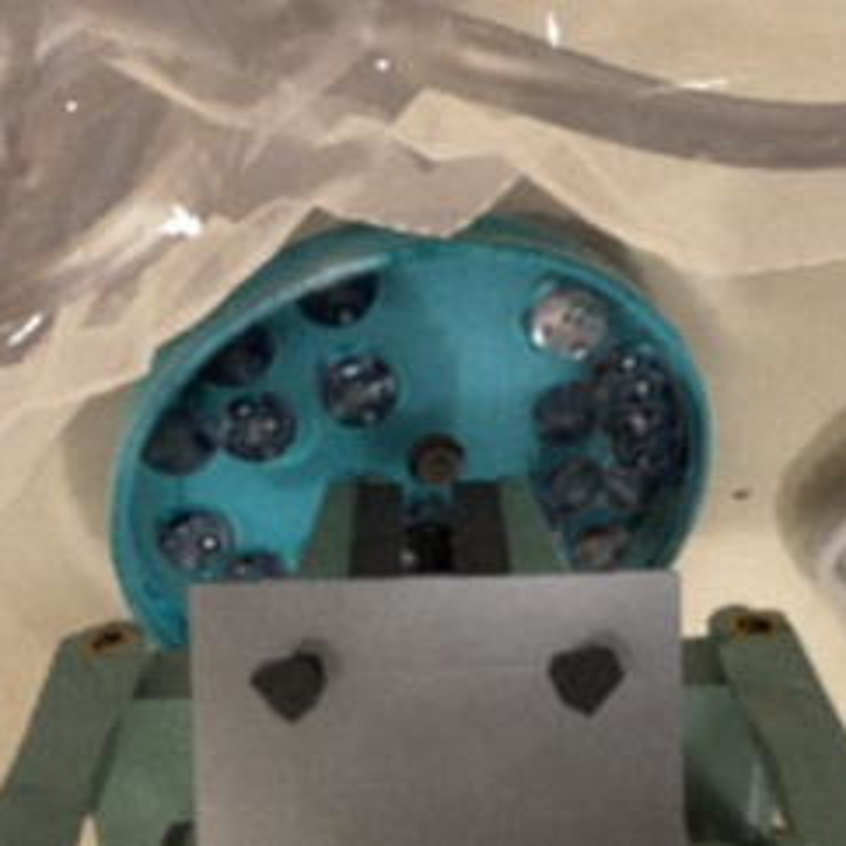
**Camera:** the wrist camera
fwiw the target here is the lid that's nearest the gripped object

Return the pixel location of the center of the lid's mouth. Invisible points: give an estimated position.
(426, 527)
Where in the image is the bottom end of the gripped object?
(428, 551)
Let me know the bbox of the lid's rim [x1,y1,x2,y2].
[123, 260, 703, 720]
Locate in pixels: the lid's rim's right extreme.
(703, 431)
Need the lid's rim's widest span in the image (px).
595 px
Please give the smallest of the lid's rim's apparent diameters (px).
440 px
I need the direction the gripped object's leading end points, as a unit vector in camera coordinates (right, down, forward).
[-0.03, -0.54, 0.84]
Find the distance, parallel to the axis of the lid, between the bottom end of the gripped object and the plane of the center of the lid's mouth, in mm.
5.5 mm
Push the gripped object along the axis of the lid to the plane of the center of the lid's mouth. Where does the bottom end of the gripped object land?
(420, 529)
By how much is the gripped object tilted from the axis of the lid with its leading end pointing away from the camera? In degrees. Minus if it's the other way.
13
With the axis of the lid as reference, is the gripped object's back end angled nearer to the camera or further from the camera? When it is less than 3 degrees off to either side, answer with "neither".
nearer
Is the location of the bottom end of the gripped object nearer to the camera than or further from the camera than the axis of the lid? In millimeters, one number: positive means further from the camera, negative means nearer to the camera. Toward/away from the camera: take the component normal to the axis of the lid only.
0.1
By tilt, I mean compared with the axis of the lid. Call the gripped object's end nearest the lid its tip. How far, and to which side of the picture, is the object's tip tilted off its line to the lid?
9° to the right
